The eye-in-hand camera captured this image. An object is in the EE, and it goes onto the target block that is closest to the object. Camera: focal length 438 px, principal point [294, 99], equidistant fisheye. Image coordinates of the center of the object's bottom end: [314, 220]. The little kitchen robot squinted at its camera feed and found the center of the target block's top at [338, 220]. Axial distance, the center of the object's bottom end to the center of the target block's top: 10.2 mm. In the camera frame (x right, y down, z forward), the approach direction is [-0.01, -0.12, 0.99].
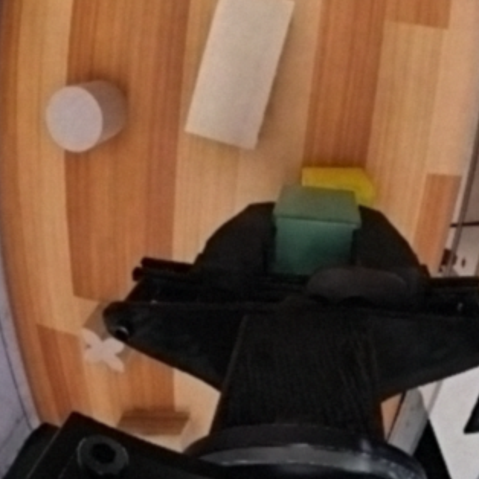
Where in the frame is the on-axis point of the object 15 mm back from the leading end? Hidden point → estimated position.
[313, 237]
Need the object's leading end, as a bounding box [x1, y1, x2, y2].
[275, 181, 356, 255]
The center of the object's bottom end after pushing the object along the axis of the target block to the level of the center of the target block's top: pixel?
[313, 210]
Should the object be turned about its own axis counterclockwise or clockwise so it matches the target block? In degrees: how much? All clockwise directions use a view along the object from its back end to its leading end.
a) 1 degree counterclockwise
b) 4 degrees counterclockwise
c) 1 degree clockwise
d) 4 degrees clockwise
b
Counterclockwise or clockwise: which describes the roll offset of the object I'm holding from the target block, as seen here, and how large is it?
Clockwise, 4°.
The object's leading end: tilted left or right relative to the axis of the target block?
Right
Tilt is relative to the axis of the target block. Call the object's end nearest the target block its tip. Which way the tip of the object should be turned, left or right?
It should be turned to the left.
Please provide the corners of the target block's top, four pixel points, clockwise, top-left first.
[304, 187], [375, 187], [370, 250], [302, 251]
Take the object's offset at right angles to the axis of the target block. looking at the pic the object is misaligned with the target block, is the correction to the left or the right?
to the right
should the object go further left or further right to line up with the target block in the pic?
further right
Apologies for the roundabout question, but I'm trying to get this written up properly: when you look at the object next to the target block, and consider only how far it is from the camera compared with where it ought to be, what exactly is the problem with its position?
It's too close to the camera
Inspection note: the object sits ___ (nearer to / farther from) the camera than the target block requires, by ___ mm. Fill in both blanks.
Nearer to, 6.8 mm
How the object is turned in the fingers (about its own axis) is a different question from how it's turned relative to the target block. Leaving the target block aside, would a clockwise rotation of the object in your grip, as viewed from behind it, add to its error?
Yes
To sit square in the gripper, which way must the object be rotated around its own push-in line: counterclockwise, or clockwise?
It must be rotated counterclockwise, by 3 degrees.
